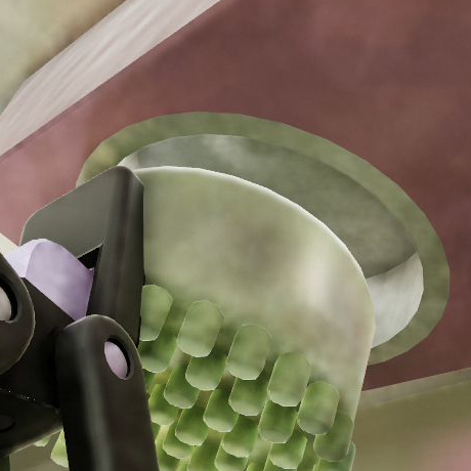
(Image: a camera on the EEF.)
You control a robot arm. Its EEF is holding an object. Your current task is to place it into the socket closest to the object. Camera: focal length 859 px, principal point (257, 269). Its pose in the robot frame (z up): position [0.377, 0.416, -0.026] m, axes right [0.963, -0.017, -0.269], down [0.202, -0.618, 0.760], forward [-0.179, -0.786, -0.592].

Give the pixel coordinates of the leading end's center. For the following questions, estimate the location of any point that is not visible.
(218, 277)
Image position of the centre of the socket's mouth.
(255, 261)
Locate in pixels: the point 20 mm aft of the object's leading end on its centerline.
(185, 363)
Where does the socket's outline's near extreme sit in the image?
(299, 151)
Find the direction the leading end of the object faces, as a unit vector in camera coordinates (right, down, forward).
[0.26, -0.74, 0.61]
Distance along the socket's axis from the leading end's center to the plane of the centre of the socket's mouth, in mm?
4.0 mm
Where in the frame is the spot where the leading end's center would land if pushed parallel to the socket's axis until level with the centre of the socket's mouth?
(225, 261)
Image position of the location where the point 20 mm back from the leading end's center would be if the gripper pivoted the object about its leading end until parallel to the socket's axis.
(185, 364)
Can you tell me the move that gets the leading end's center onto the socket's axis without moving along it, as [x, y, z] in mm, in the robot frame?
[6.0, 1.9, 0.0]
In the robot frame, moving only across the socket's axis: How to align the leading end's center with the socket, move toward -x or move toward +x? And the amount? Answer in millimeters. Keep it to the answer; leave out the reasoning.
+x, 6.0 mm
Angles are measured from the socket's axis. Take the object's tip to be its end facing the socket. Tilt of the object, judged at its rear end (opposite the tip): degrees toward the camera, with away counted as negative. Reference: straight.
1.5°
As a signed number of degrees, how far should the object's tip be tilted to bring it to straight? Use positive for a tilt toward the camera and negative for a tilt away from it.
+1.5°
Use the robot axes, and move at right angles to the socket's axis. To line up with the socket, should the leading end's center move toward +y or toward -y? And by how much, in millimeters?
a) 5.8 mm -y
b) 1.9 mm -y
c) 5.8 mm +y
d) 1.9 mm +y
d
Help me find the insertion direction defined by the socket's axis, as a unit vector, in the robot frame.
[0.00, 0.00, -1.00]
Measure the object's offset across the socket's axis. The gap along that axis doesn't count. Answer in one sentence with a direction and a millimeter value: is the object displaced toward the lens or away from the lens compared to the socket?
It is displaced 3.3 mm away from the lens.
